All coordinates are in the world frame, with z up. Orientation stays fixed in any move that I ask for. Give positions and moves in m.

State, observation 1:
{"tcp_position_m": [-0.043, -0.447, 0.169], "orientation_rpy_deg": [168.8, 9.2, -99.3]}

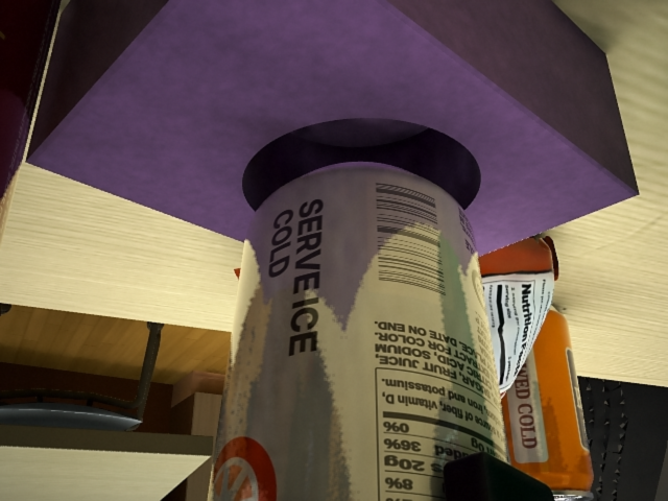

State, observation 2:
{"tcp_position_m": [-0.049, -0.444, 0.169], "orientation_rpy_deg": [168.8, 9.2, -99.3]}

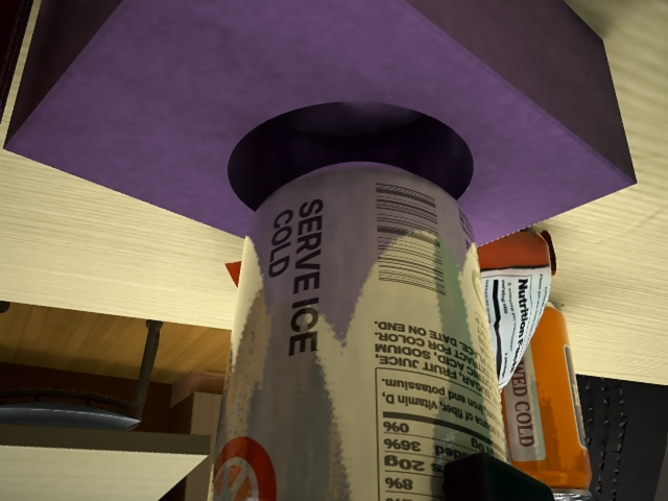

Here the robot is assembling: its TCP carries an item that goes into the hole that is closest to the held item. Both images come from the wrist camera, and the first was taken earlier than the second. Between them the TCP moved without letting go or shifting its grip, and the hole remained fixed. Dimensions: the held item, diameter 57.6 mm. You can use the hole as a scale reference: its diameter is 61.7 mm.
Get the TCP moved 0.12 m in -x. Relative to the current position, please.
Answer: [-0.120, 0.000, 0.000]
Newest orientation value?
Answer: [168.8, 9.2, -99.3]
